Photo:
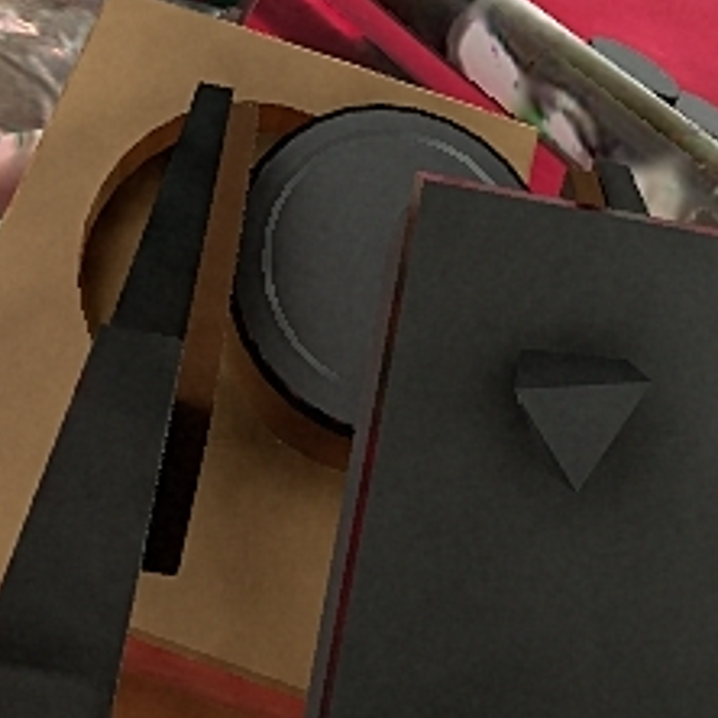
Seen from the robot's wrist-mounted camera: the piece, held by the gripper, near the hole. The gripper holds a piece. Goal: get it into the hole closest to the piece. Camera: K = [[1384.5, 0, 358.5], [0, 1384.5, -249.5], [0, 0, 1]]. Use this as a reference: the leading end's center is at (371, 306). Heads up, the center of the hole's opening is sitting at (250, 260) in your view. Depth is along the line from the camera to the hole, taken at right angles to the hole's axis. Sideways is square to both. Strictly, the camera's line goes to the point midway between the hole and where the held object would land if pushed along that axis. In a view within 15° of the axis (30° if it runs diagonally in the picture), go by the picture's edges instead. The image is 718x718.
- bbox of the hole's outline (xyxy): [78, 101, 416, 445]
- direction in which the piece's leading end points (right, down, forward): [-0.16, 0.64, 0.75]
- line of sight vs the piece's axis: 21 deg
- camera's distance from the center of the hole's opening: 16.8 cm
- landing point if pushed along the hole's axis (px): (362, 321)
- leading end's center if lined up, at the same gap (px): (256, 243)
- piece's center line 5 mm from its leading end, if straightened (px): (379, 291)
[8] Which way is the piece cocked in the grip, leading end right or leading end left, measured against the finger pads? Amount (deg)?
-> 0 deg
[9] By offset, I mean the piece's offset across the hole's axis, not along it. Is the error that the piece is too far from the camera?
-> No
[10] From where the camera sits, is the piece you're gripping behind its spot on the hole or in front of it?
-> In front
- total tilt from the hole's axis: 1 deg
